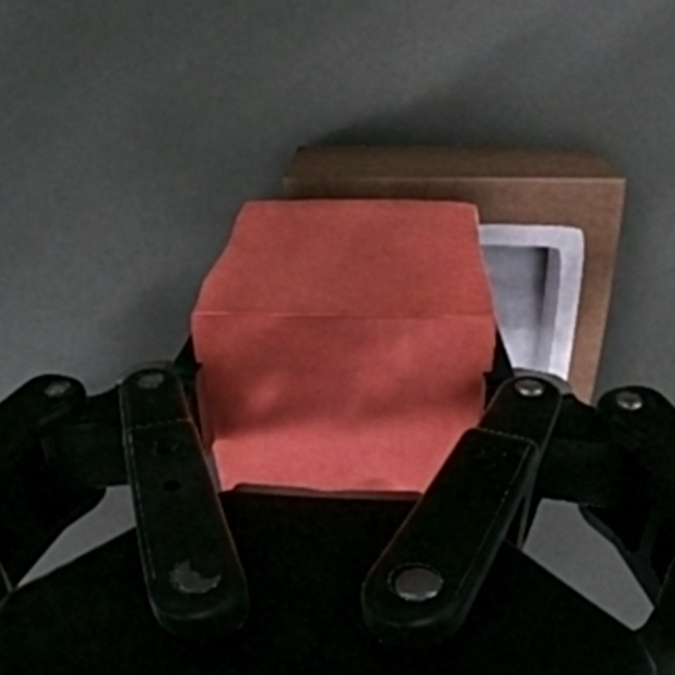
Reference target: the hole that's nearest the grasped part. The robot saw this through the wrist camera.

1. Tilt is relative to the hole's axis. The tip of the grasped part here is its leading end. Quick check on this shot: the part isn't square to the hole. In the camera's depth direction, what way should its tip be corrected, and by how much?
Away from the camera, 2°
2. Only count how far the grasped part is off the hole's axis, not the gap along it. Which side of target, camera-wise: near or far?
Near.
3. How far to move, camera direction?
19.7 mm away from the camera.
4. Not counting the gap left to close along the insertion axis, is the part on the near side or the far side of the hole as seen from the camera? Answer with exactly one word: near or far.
near
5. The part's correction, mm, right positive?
25.2 mm
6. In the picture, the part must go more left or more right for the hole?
More right
